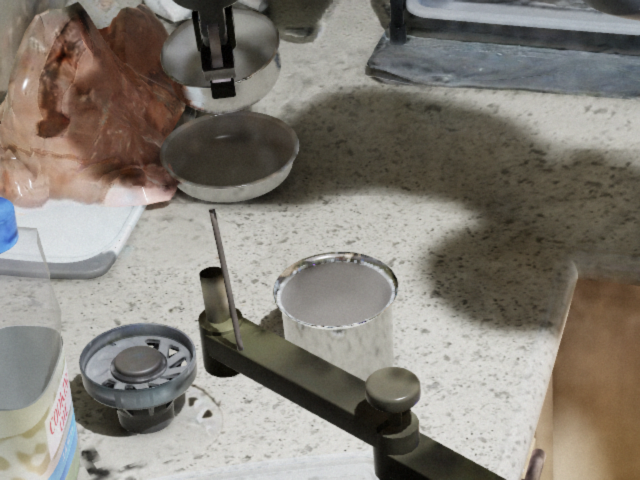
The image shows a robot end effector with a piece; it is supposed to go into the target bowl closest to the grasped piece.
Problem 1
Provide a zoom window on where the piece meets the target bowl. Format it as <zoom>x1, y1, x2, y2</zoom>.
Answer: <zoom>80, 0, 350, 270</zoom>
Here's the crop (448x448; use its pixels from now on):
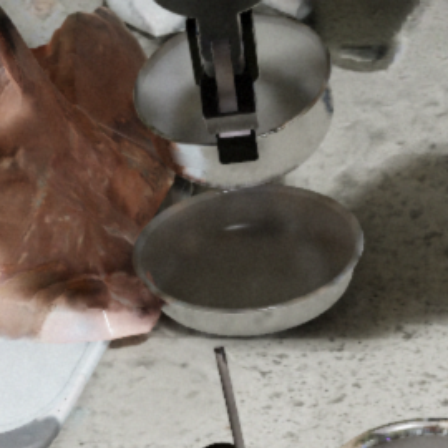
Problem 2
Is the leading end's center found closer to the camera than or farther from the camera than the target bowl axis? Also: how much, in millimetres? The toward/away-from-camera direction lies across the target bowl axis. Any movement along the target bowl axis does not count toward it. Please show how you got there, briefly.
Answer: Leading end at (247, 135), target bowl at (247, 245)
Gap along the axis ≈ 84.7 mm
Pushed straight in, it lands at (260, 261)
Its miss has a component of 17.3 px closer to the camera
Scale that way ≈ 0.95 px/mm
Offset = 17.3 / 0.95 = 18.2 mm
Final answer: closer, 18.2 mm
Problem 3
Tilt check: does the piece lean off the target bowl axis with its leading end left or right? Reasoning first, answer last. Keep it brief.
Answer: Leading end at (247, 135)
10 mm back along its center line: (243, 122)
If it were straight, that would be at (245, 120)
The difference has a component of 2.2 px left
At about 1.8 px/mm, that's 2.2 / 1.8 = 1.2 mm
Its tail end leans asin(1.2 / 10) = 7° that way, so its leading end points right
Final answer: right
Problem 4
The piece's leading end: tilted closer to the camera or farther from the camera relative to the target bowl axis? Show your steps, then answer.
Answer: If it were straight, the piece would be seen about 59° from end-on
It's seen about 51° from end-on
Its tail end leans 59 - 51 = 8° closer to the camera, so its leading end points farther from the camera
Final answer: farther
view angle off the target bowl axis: 57°
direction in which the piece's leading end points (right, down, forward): [0.17, 0.70, 0.69]
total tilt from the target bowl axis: 11°
